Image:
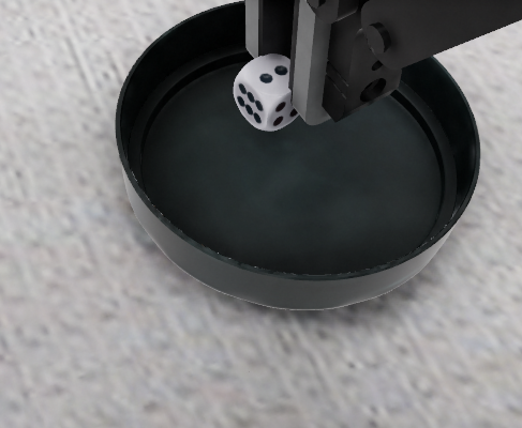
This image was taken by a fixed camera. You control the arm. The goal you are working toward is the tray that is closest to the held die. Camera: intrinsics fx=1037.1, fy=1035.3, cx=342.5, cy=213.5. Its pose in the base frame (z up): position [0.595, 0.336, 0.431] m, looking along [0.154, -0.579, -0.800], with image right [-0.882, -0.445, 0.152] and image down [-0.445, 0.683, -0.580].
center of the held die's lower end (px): [268, 109]
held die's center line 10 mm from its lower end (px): [273, 78]

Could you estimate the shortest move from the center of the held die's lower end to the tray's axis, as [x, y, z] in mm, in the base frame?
[-7.1, -3.6, 0.0]
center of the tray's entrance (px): [302, 124]
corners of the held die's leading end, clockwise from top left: [231, 104], [272, 82], [304, 115], [264, 138]

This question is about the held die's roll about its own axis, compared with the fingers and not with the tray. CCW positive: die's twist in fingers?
+6°

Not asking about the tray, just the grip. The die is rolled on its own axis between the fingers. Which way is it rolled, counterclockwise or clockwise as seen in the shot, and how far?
Counterclockwise, 6°

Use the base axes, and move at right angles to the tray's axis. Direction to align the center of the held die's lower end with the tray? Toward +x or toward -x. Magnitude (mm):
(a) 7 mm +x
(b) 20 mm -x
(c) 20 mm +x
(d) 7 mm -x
d

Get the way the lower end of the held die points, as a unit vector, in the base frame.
[0.01, -0.01, -1.00]
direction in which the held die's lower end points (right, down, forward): [-0.16, 0.57, 0.81]

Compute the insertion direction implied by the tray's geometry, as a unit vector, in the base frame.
[0.00, 0.00, -1.00]
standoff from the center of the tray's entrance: 4 mm

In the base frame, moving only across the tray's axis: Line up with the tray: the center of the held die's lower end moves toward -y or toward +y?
-y
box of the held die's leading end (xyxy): [231, 82, 304, 138]

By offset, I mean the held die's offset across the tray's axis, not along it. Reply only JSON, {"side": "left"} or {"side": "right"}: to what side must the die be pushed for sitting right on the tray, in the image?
{"side": "right"}

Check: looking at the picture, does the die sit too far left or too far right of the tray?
Too far left
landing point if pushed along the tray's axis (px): [266, 120]
